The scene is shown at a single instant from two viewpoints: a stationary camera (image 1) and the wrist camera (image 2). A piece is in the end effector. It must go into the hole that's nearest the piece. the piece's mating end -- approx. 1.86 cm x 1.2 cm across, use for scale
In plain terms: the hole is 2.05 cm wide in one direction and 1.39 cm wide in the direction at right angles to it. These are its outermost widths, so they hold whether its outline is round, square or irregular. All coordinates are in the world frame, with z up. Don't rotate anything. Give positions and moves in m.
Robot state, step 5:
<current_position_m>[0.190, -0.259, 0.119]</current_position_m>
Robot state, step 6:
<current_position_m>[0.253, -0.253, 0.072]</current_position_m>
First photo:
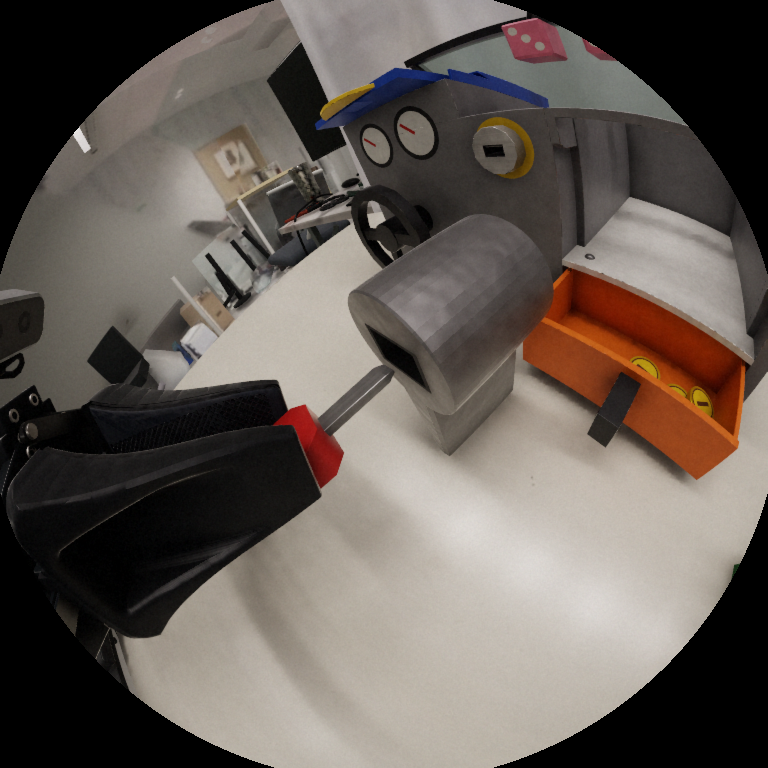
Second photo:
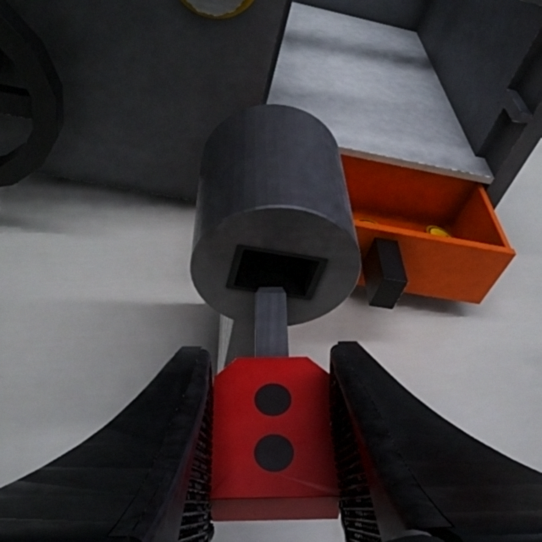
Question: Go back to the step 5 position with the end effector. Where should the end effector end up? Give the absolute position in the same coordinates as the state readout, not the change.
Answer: [0.190, -0.259, 0.119]
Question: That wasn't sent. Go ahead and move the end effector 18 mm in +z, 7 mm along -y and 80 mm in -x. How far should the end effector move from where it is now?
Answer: [-0.080, -0.007, 0.018]
